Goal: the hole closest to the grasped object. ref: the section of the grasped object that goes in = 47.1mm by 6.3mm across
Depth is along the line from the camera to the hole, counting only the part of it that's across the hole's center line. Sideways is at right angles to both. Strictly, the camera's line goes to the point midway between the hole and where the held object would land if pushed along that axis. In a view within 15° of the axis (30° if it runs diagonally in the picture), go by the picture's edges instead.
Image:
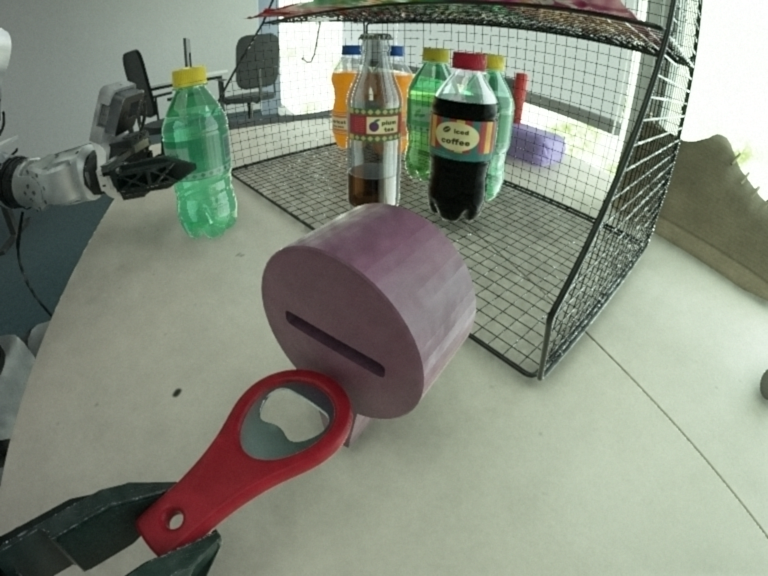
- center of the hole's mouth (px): (331, 342)
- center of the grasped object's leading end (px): (330, 379)
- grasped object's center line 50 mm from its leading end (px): (242, 461)
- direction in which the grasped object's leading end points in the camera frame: [0.57, -0.49, 0.66]
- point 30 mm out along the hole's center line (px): (274, 392)
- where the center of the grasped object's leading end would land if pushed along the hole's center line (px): (331, 378)
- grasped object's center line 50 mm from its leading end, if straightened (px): (243, 461)
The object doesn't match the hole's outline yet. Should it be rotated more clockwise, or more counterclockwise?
It should be rotated more clockwise.
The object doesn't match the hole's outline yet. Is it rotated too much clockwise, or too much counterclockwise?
It's rotated too much counterclockwise.
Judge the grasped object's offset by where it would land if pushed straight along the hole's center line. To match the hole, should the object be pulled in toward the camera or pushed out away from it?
Pulled in
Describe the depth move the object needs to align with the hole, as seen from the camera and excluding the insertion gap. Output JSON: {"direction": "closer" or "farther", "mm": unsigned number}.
{"direction": "closer", "mm": 19}
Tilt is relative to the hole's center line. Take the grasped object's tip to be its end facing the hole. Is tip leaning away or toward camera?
toward
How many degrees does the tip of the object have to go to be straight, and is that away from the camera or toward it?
2°, away from the camera
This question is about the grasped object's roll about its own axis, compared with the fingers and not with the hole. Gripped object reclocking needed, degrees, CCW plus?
-6°
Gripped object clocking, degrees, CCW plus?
+6°
